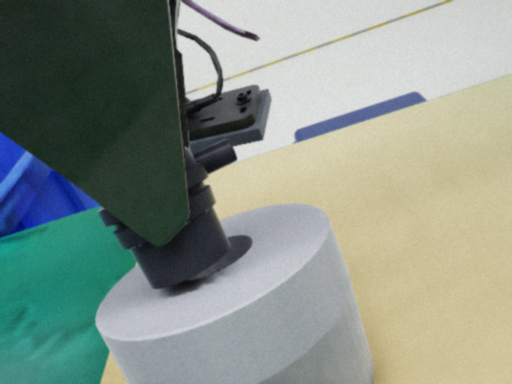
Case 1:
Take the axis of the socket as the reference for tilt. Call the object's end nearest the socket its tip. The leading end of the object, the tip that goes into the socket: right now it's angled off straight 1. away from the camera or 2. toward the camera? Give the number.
2

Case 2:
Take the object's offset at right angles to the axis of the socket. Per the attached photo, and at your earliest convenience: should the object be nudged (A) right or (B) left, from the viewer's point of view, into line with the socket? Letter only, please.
A

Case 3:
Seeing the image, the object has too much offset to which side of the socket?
The left

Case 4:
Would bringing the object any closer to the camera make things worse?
Yes

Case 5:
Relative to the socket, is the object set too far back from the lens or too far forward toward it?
Too far forward toward the lens, 8.1 mm.

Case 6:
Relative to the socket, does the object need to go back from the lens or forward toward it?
Back from the lens, 8.1 mm.

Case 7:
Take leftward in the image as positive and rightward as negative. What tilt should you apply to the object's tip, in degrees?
2°
